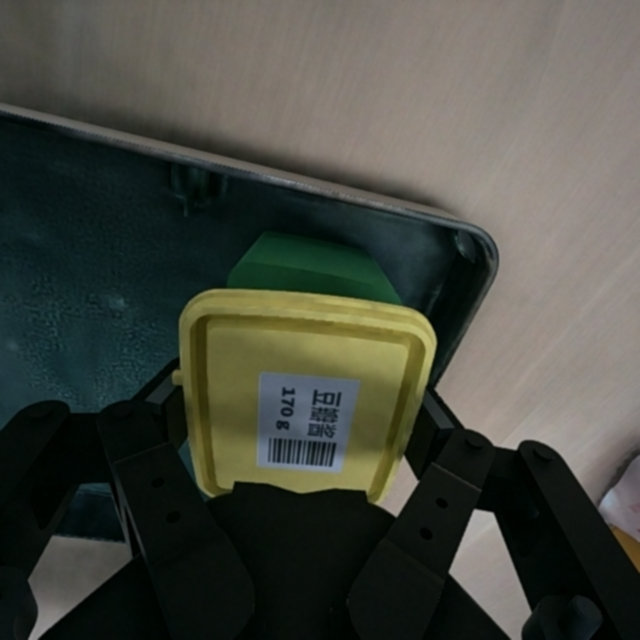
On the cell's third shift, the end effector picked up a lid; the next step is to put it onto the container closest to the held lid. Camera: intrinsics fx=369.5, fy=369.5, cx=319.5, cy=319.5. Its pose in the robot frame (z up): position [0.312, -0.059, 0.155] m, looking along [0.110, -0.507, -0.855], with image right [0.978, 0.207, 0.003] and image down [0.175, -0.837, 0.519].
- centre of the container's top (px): (301, 362)
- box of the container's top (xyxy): [208, 251, 416, 442]
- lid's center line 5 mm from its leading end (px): (295, 423)
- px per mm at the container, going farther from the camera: 1.9
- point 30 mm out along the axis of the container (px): (297, 415)
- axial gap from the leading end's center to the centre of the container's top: 34.7 mm
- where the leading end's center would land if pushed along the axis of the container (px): (300, 349)
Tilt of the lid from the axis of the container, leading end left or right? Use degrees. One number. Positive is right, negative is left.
0
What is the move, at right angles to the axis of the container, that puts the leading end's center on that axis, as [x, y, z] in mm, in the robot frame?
[1.3, -6.7, 0.0]
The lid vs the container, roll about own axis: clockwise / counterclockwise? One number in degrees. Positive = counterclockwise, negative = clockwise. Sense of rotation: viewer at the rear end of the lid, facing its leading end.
+8
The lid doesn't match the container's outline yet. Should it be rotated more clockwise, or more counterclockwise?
It should be rotated more clockwise.
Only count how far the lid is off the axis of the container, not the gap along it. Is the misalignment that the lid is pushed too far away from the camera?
No
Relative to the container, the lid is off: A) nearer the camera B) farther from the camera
A
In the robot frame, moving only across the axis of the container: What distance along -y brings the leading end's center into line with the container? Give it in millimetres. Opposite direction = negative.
+6.7
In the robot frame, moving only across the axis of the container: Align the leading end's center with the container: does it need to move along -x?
no
